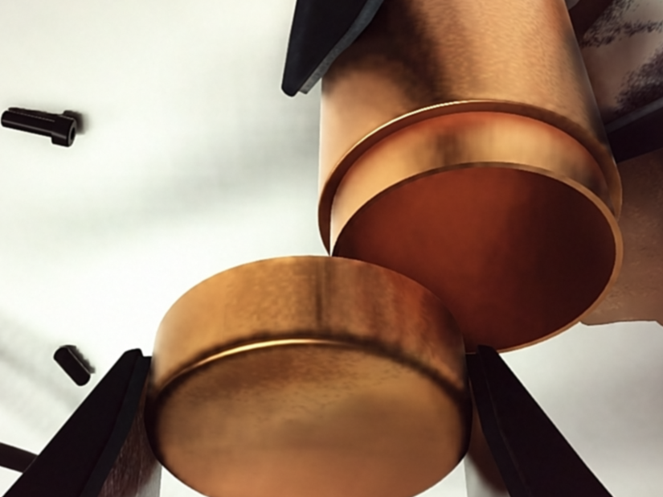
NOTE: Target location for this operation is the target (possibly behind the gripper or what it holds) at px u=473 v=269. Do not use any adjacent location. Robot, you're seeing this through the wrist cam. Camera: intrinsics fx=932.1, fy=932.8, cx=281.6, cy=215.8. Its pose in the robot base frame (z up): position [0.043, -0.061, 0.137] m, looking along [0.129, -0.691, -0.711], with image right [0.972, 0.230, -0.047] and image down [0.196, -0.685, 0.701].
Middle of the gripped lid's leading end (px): [308, 358]
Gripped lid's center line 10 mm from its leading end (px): [308, 439]
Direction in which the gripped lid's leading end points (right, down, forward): [0.02, -0.70, 0.71]
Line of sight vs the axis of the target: 48°
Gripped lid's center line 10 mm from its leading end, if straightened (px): [305, 439]
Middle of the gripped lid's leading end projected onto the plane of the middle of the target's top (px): [309, 314]

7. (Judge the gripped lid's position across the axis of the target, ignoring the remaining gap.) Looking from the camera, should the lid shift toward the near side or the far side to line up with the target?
Near side

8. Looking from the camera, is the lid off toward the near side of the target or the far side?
Far side

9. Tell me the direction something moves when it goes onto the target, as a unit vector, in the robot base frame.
[0.00, 0.00, -1.00]

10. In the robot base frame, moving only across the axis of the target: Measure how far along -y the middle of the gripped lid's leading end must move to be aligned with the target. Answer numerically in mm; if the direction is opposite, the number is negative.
-12.2

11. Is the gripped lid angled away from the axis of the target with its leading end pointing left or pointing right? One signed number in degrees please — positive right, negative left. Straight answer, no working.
-1

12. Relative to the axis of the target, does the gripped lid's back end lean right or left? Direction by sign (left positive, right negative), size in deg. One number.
-1

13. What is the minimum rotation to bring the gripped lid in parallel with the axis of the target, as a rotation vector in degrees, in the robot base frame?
[0, -1, 0]

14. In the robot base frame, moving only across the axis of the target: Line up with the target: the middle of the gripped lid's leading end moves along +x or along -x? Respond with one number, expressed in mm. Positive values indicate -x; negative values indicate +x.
-14.8

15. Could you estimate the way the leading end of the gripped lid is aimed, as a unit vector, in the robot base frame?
[-0.03, 0.00, -1.00]

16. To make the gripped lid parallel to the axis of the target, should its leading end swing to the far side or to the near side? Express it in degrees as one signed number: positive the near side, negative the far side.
0
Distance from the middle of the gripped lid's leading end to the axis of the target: 19.2 mm
